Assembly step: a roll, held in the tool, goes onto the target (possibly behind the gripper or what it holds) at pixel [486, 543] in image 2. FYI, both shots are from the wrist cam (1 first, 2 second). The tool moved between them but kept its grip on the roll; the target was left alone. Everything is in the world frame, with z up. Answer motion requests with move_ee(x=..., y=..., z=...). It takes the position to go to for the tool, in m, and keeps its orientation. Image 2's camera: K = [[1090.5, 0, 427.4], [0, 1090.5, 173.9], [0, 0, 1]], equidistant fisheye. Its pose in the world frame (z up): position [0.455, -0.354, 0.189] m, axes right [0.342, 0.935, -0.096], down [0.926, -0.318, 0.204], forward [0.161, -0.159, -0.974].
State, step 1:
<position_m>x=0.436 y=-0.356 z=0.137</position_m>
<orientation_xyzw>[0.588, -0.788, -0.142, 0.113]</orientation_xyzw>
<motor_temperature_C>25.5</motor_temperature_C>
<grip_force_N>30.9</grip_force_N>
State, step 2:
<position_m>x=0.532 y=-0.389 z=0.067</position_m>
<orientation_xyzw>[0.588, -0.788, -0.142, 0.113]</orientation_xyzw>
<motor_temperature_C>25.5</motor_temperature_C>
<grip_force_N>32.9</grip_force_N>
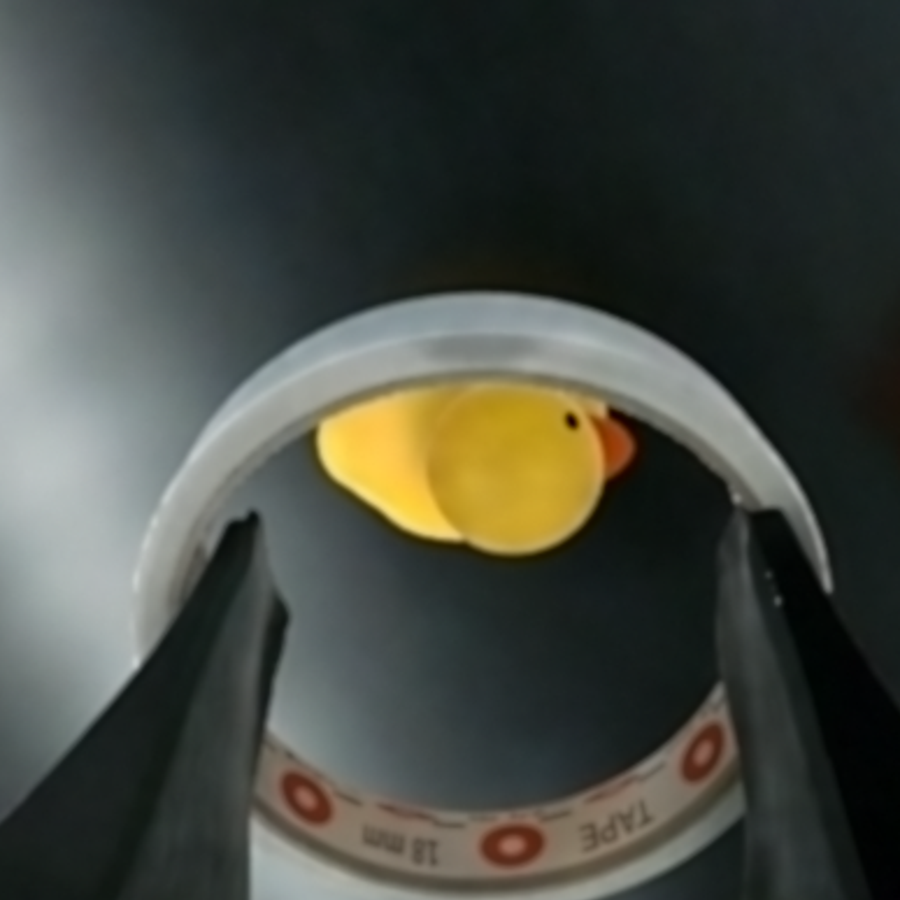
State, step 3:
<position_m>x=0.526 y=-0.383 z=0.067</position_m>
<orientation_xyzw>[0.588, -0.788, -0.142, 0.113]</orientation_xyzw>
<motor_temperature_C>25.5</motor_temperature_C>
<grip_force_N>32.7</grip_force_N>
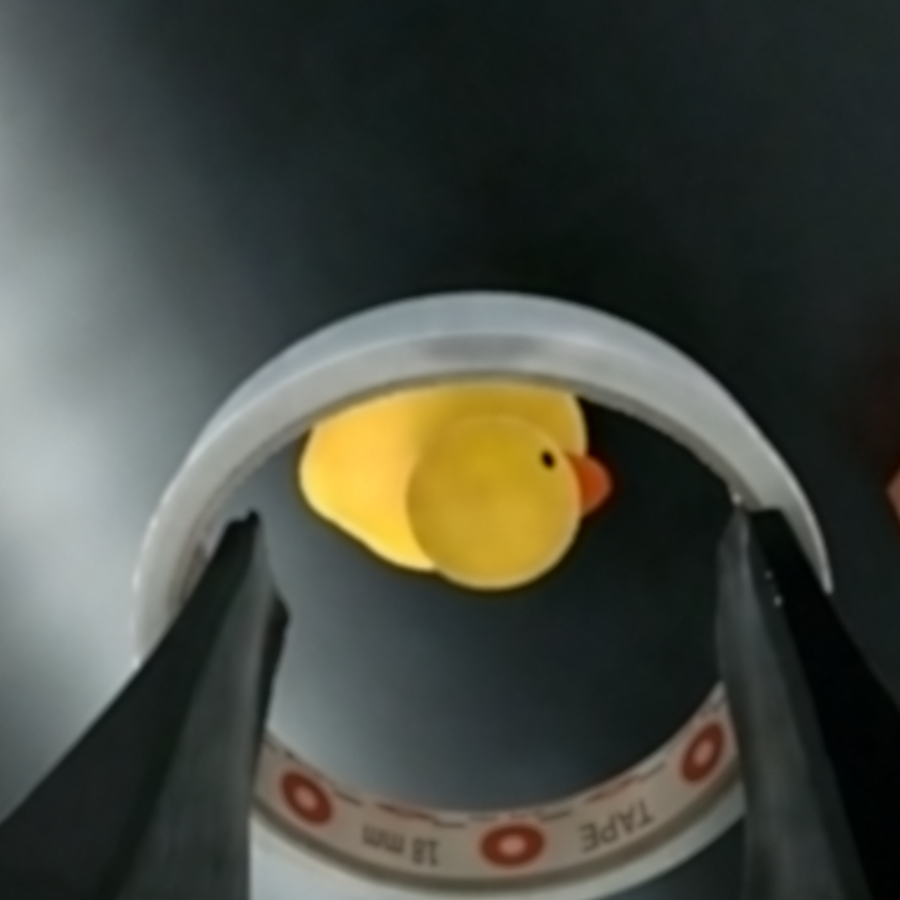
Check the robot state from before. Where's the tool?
x=0.526 y=-0.383 z=0.067

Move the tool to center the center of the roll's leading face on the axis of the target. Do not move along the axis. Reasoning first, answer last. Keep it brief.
Now at x=0.526 y=-0.383 z=0.067
Move by x=0.001 y=0.000 z=0.000
x: 0.526 + 0.001 = 0.527
y: -0.383 + 0.000 = -0.383
z: 0.067 + 0.000 = 0.067
Answer: move_ee(x=0.527, y=-0.383, z=0.067)
